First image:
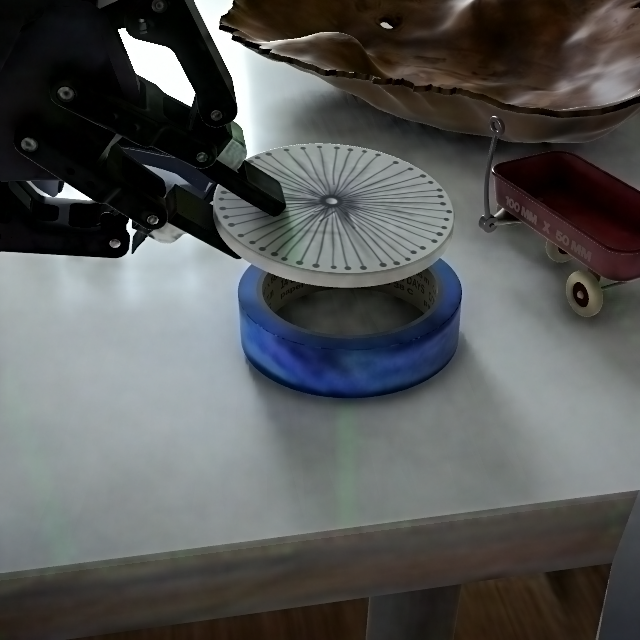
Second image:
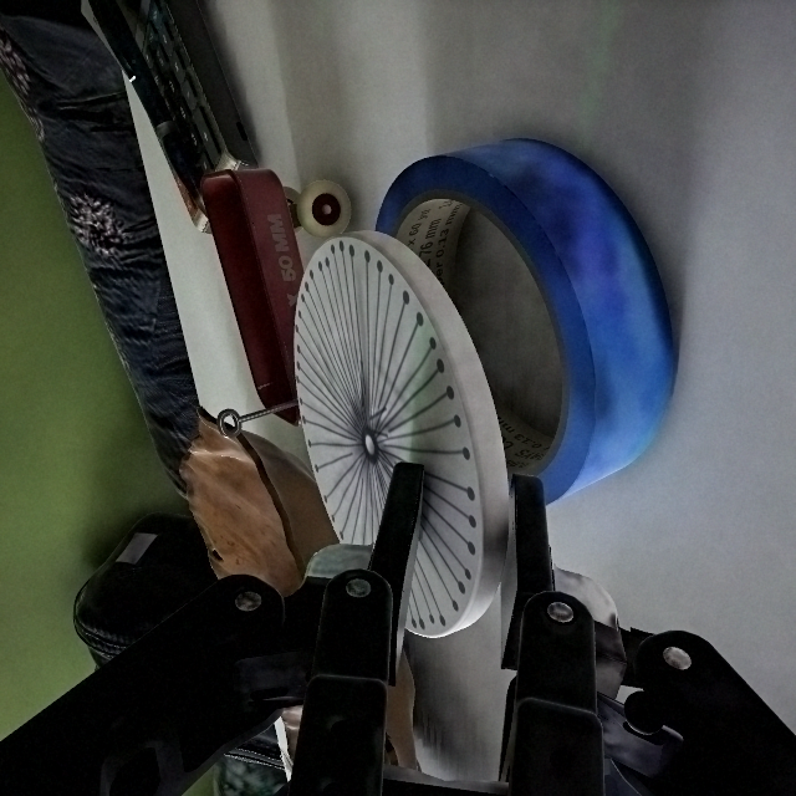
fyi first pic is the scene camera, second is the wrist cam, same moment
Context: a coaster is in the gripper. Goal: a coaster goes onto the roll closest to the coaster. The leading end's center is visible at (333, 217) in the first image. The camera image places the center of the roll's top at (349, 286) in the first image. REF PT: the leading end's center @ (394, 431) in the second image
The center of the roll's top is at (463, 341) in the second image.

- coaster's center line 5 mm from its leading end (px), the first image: (334, 207)
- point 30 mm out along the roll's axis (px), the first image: (350, 224)
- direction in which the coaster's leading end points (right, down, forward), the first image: [-0.07, 0.78, 0.62]
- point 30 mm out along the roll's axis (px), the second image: (365, 376)
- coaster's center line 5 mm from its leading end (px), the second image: (377, 436)
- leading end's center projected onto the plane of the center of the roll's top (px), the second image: (472, 400)
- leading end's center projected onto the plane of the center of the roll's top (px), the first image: (333, 267)
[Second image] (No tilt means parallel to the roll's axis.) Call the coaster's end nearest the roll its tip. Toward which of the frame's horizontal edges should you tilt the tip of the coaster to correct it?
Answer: Toward the top edge
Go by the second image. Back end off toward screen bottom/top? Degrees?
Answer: Toward screen top, 7°
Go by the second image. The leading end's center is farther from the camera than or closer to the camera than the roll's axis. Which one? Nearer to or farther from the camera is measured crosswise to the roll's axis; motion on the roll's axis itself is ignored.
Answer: farther
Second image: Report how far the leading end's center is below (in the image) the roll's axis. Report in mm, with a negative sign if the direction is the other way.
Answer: 16
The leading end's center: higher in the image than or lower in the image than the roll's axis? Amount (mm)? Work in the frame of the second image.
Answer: lower, 16 mm
